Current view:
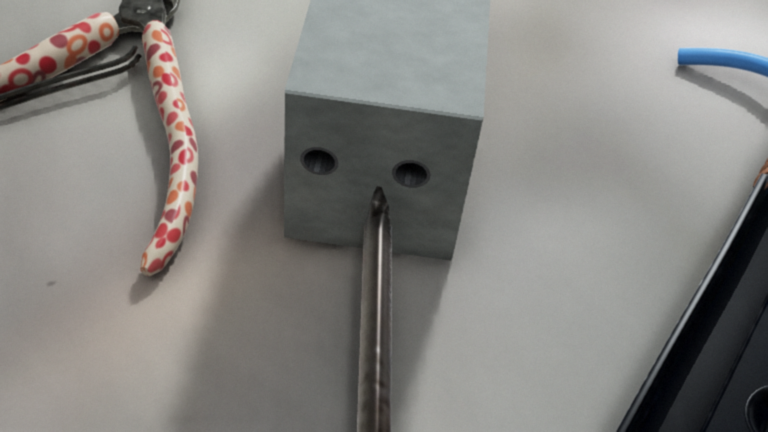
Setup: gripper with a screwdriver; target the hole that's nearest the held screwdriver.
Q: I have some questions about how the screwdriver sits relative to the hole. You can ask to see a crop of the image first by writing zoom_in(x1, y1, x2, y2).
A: zoom_in(290, 110, 430, 250)
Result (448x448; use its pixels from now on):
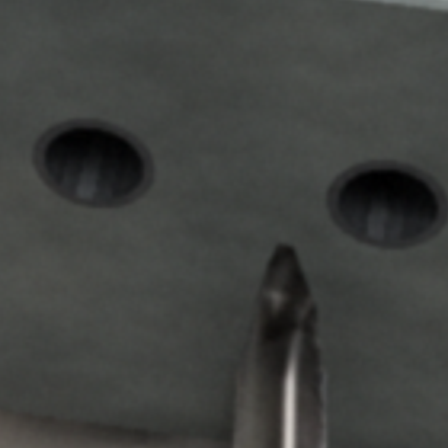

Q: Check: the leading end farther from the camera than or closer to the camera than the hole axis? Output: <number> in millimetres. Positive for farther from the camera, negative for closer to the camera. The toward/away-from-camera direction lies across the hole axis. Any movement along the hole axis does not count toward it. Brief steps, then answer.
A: Leading end at (284, 251), hole at (388, 205)
Gap along the axis ≈ 3.0 mm
Pushed straight in, it lands at (289, 216)
Its miss has a component of 25.0 px farther from the camera
Scale that way ≈ 11.51 px/mm
Offset = 25.0 / 11.51 = 2.2 mm
Answer: 2.2

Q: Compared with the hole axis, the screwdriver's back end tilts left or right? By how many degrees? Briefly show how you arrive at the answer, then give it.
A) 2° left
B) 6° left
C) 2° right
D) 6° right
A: Leading end at (284, 251)
10 mm back along its center line: (282, 365)
If it were straight, that would be at (264, 372)
The difference has a component of 16.5 px right
At about 17.06 px/mm, that's 16.5 / 17.06 = 1.0 mm
Its back end leans asin(1.0 / 10) = 6° that way, so its leading end points left
Answer: D

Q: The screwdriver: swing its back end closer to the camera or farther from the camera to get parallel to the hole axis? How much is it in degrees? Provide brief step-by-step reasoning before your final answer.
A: Leading end at (284, 251)
10 mm back along its center line: (282, 365)
If it were straight, that would be at (264, 372)
The difference has a component of 8.7 px closer to the camera
At about 11.35 px/mm, that's 8.7 / 11.35 = 0.8 mm
Its back end leans asin(0.8 / 10) = 5° that way, so its leading end points farther from the camera
Answer: 5° farther
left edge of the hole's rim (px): (337, 198)
